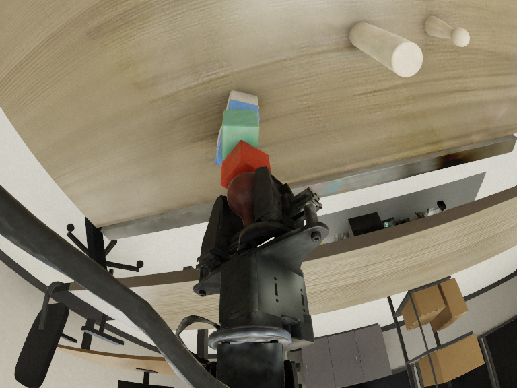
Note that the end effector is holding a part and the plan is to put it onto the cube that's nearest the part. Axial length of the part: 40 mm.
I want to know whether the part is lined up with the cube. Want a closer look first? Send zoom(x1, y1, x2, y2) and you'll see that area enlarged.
zoom(200, 140, 300, 240)
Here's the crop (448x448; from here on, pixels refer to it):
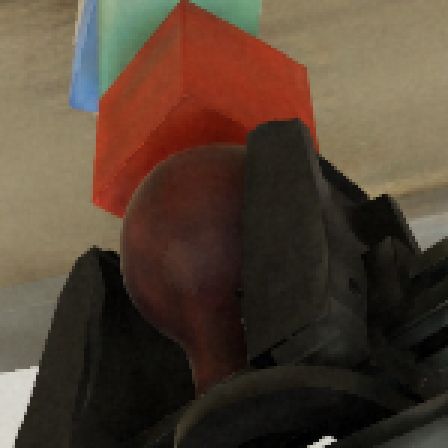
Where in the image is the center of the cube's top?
(203, 188)
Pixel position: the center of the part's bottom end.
(219, 208)
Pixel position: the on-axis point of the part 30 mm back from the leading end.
(224, 349)
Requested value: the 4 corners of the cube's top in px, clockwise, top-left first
(180, 92), (324, 168), (225, 272), (86, 208)
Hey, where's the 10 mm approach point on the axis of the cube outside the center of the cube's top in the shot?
(205, 229)
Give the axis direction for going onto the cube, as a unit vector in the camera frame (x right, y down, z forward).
[-0.06, -0.70, 0.71]
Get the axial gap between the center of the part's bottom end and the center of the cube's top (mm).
5.5 mm
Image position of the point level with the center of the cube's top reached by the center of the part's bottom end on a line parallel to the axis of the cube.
(218, 186)
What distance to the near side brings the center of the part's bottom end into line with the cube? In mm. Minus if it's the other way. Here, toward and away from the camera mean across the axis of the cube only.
-0.3
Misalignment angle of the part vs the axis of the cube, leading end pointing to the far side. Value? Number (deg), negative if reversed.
-0.4
